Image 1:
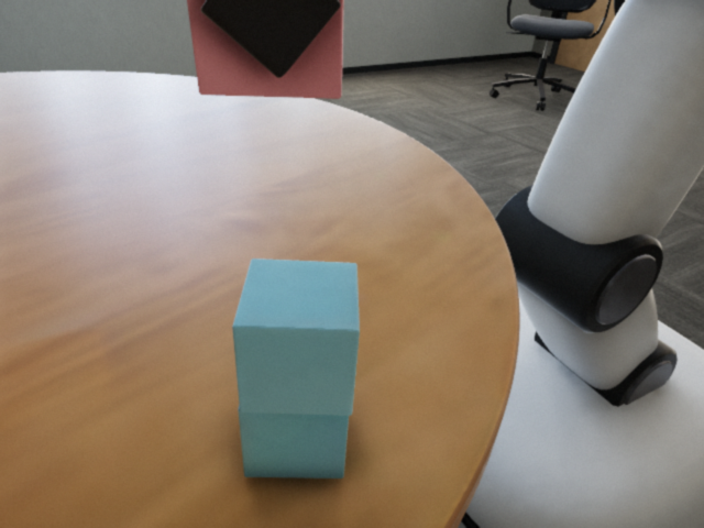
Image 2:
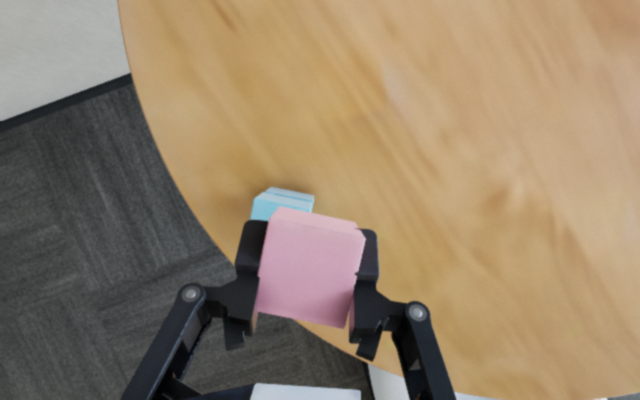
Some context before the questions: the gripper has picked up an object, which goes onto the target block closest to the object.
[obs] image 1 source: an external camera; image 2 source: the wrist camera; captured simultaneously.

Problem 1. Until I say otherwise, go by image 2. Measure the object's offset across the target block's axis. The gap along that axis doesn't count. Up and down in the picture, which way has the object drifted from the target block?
Up
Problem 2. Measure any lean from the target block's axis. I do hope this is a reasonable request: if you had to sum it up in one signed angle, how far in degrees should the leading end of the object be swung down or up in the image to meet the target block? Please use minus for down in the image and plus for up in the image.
+2°
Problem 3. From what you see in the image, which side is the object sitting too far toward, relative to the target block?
The right
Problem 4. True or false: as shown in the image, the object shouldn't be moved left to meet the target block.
False
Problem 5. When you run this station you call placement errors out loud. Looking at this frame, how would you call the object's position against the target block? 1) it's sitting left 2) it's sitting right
2
